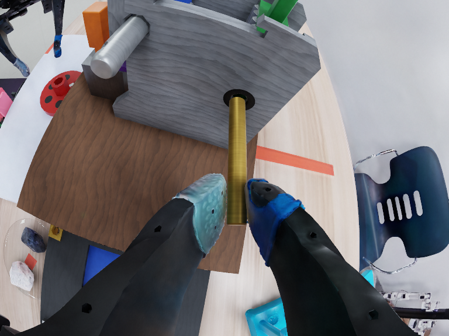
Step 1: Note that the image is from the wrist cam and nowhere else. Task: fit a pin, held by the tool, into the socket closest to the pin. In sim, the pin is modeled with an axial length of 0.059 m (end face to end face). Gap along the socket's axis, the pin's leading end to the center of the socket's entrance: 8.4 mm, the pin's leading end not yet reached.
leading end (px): [237, 101]
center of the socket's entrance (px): [239, 100]
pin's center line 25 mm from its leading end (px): [237, 145]
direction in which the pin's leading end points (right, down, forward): [0.03, -0.94, 0.34]
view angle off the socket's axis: 48 degrees
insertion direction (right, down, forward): [0.19, -0.91, 0.38]
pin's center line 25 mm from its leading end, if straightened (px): [228, 143]
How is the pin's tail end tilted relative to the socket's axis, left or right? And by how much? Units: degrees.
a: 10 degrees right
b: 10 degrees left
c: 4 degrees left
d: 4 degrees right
a
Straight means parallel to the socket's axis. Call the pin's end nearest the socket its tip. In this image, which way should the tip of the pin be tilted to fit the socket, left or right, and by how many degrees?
Right, 10 degrees
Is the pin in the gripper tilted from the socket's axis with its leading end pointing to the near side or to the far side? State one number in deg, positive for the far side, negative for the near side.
-2
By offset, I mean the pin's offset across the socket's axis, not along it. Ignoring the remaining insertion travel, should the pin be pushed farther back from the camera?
Yes.
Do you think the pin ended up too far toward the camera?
Yes
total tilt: 10 degrees
